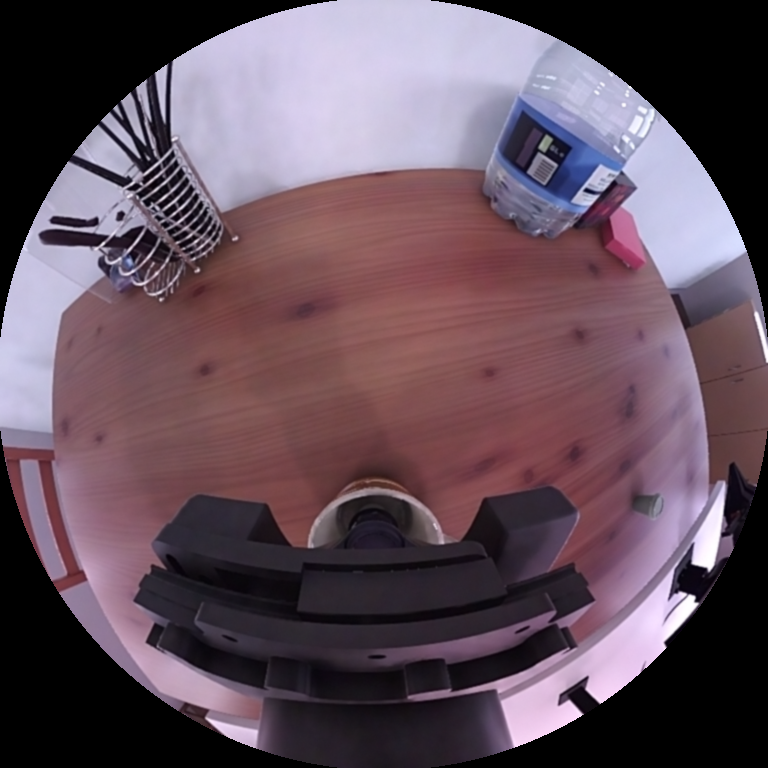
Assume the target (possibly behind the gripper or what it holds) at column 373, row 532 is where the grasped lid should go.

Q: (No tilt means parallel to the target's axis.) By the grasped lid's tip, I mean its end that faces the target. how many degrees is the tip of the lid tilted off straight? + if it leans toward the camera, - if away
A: +5°

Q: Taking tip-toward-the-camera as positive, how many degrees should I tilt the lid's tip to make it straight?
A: -5 degrees

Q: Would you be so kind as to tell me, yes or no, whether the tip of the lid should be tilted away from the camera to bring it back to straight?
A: Yes

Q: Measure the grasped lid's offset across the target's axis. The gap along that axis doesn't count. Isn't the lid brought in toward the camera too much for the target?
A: Yes

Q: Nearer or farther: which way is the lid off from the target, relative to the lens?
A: Nearer

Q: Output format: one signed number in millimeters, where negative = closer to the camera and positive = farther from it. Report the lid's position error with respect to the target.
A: -3
